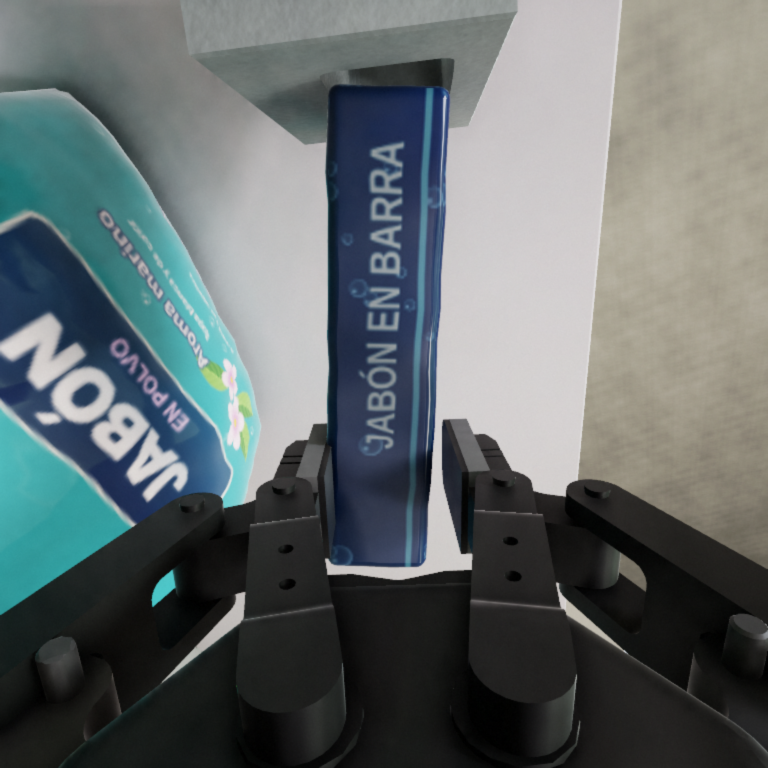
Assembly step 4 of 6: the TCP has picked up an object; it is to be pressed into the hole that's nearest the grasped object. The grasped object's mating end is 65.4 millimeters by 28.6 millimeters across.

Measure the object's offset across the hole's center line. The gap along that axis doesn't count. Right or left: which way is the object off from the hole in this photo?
It's off to the left.
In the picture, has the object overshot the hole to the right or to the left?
It has overshot to the left.
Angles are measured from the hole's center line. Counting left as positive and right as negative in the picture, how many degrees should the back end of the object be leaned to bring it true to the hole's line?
-7°
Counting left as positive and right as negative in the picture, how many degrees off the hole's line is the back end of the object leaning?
7°
